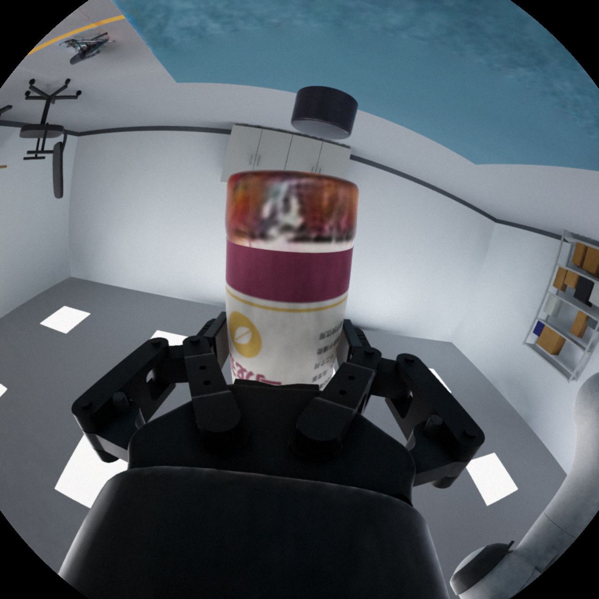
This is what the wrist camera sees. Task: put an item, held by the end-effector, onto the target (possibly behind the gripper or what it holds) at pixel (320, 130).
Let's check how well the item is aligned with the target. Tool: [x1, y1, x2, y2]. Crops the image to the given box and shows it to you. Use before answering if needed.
[90, 70, 450, 430]
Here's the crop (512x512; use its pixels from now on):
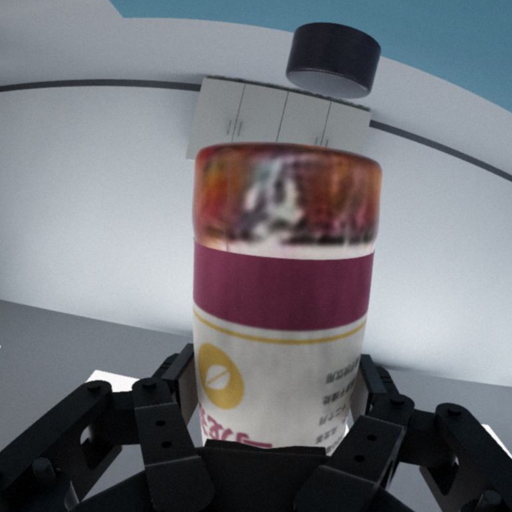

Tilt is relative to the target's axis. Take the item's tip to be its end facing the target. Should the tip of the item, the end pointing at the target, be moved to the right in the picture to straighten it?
Yes

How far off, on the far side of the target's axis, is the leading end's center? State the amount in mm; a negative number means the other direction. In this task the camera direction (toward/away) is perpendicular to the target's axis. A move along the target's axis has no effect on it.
-1.8

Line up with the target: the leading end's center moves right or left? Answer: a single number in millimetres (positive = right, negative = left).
7.5

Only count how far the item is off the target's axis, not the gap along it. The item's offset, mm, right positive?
-7.5 mm

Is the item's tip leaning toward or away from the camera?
It's leaning toward the camera.

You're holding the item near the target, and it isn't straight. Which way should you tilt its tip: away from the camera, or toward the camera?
away

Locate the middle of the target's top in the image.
(327, 86)

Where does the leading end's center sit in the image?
(289, 148)

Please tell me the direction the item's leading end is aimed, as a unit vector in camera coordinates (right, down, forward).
[0.08, -0.91, -0.40]

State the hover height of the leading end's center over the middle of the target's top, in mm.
25.8

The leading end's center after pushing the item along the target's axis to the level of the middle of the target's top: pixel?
(306, 80)

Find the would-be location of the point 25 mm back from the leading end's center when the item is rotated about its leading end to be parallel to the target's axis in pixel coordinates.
(274, 218)

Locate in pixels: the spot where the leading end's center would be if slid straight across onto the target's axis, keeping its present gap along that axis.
(310, 154)
